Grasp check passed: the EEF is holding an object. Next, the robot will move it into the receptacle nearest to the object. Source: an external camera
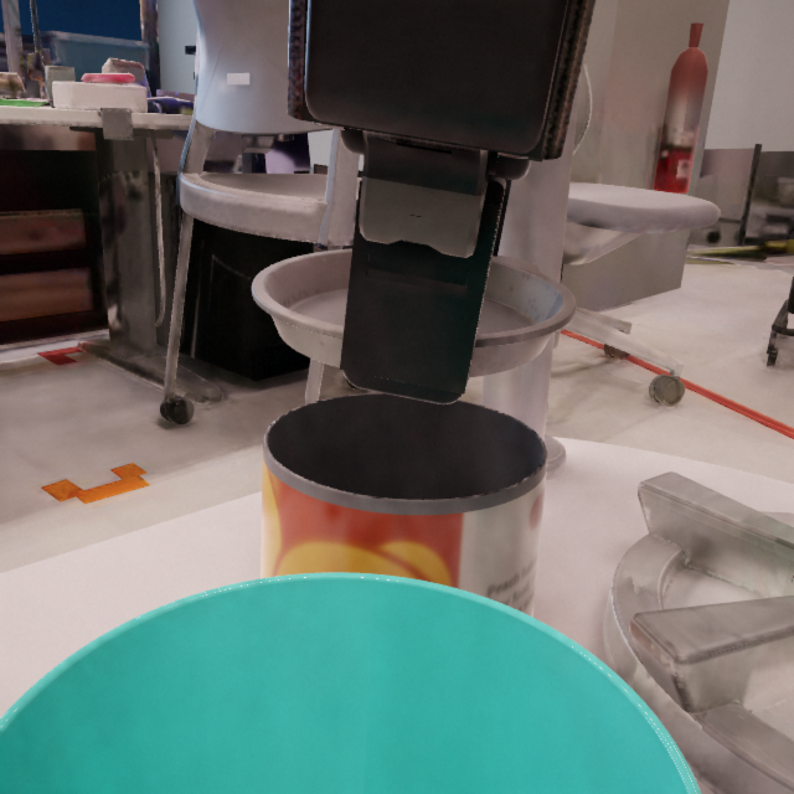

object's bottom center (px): (411, 328)
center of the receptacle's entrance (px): (405, 438)
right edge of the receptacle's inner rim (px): (542, 445)
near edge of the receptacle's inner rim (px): (402, 499)
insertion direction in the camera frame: [-0.05, 0.94, 0.33]
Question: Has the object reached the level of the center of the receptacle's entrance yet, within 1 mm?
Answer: no
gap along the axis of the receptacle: 25 mm
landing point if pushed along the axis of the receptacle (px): (405, 439)
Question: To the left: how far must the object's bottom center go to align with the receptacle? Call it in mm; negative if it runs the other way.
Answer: 0
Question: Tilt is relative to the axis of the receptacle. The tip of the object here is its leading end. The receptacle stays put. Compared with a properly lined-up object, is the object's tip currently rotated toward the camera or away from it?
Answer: The tip is rotated 5.0° away from the camera.
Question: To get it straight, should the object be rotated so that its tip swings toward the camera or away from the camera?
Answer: Toward the camera
